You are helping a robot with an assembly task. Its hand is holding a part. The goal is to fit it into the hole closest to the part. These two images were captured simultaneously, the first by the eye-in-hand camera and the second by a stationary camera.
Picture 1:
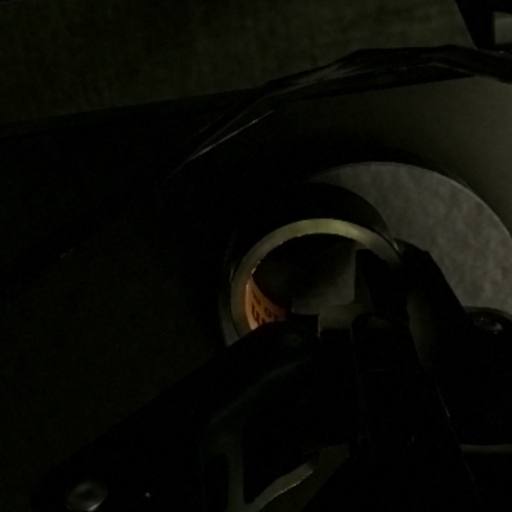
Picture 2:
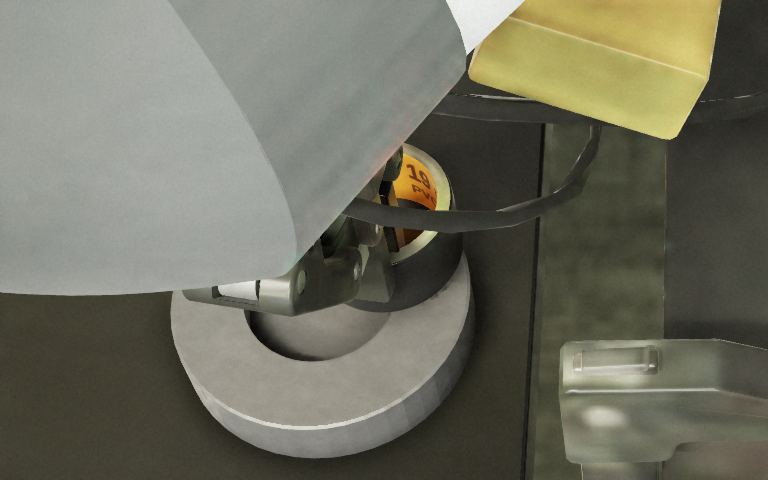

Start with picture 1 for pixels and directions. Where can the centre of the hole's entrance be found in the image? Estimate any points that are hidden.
(370, 309)

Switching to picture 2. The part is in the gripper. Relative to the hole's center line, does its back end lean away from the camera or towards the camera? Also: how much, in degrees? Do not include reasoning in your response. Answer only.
away, 1°

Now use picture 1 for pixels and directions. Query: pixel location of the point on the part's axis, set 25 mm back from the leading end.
(317, 300)

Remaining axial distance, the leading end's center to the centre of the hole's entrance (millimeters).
1.5 mm

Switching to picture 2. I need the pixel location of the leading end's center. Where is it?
(387, 248)

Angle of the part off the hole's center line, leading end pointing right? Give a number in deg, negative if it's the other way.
+1

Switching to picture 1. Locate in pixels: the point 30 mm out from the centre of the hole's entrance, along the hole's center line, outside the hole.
(388, 367)

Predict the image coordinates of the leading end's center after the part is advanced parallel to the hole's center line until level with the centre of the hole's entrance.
(312, 255)

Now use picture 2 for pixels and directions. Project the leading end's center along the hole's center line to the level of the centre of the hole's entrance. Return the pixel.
(388, 251)

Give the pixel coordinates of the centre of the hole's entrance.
(318, 292)

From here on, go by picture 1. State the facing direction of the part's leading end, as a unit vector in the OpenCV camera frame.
[0.04, -0.28, 0.96]

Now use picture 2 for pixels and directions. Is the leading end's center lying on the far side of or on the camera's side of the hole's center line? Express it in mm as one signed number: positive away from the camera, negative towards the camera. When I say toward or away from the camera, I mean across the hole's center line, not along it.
+7.8

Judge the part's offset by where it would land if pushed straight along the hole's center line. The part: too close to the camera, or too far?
Too far

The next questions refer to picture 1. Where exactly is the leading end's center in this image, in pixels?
(312, 257)

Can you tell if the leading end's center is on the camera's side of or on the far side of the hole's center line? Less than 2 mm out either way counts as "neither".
camera's side

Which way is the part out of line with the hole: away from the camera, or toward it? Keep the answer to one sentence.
It is out of line toward the camera.
